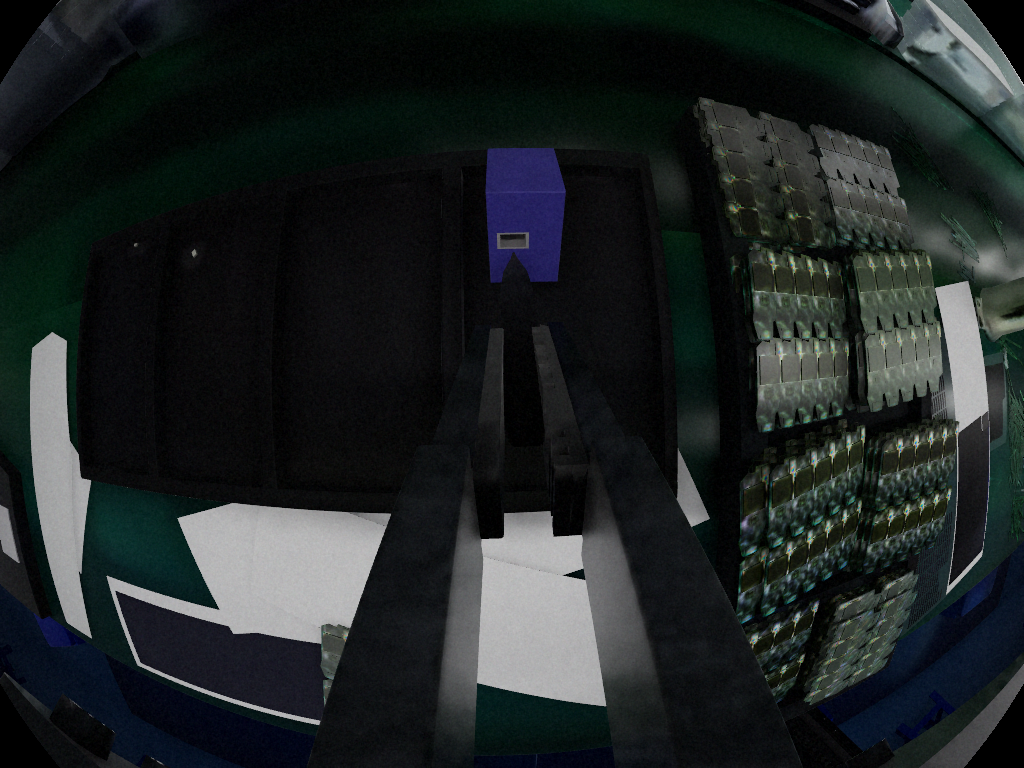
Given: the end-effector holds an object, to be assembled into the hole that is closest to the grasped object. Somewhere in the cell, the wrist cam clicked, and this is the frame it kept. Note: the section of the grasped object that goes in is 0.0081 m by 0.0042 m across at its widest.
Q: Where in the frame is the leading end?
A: (513, 253)

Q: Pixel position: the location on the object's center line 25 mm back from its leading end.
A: (514, 270)

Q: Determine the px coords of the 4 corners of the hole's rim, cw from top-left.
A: (500, 234), (525, 234), (525, 246), (500, 247)

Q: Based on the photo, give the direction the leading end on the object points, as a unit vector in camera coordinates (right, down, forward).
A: [0.00, -0.53, 0.85]

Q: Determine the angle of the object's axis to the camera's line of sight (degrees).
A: 14

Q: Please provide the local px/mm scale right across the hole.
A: 2.4

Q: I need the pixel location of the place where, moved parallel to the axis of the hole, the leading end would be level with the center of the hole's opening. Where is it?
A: (513, 245)

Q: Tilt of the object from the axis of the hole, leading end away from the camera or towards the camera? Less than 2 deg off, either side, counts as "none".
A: Away

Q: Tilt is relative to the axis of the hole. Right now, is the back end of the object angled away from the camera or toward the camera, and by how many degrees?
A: Toward the camera, 24 degrees

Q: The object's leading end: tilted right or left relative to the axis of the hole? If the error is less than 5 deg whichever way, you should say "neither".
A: neither

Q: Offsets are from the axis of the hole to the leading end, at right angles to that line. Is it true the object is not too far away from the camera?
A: No
